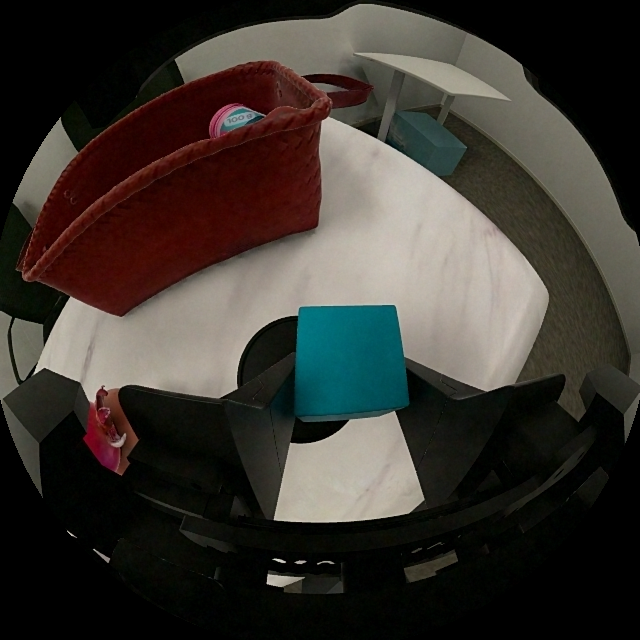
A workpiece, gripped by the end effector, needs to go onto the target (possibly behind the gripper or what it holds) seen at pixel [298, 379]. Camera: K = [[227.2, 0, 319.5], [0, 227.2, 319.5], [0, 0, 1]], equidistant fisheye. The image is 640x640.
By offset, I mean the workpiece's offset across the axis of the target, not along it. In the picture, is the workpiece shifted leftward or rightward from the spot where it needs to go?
It's shifted rightward.

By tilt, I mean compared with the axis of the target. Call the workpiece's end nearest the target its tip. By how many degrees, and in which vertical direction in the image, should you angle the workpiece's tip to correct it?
16° up

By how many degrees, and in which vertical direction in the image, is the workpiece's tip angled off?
16° down

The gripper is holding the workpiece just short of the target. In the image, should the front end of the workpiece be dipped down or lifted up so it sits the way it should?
up
